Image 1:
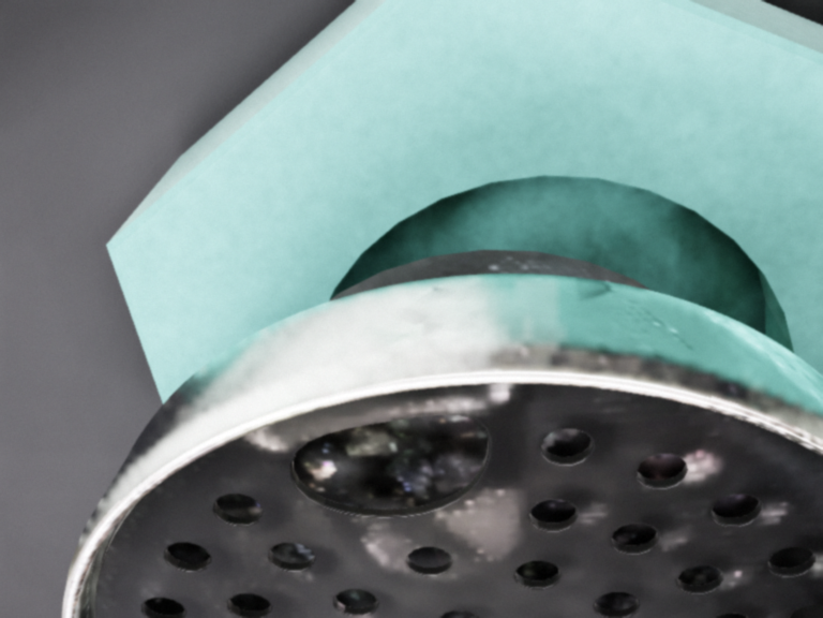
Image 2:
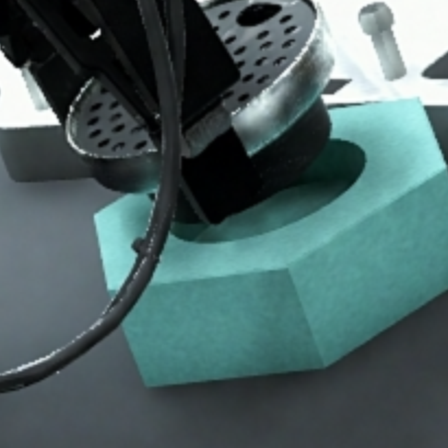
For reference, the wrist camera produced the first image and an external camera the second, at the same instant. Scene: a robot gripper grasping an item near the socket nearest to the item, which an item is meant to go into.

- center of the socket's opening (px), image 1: (546, 399)
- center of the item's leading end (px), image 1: (493, 439)
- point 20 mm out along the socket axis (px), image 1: (555, 491)
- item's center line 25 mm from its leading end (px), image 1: (496, 597)
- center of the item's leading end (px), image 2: (244, 163)
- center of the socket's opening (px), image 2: (265, 190)
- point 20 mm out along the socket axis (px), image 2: (244, 134)
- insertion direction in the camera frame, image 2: [0.36, 0.86, 0.37]
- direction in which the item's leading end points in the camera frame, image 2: [0.49, 0.77, 0.41]
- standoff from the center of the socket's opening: 8 mm
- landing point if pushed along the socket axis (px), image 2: (252, 186)
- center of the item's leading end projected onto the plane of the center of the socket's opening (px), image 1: (492, 403)
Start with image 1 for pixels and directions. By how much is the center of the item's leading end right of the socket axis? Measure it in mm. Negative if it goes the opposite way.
-8
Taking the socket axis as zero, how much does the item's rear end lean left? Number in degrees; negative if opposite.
0
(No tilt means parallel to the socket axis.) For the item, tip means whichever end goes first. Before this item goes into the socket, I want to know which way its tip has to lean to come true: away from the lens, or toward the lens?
Away from the lens
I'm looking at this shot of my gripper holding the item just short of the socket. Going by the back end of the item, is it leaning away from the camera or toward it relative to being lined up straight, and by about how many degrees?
Away from the camera, 9°
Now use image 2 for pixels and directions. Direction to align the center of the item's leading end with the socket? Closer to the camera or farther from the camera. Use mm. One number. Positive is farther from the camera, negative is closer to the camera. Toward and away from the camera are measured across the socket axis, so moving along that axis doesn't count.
-7
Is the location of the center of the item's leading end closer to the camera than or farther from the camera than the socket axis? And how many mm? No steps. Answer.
farther, 7 mm
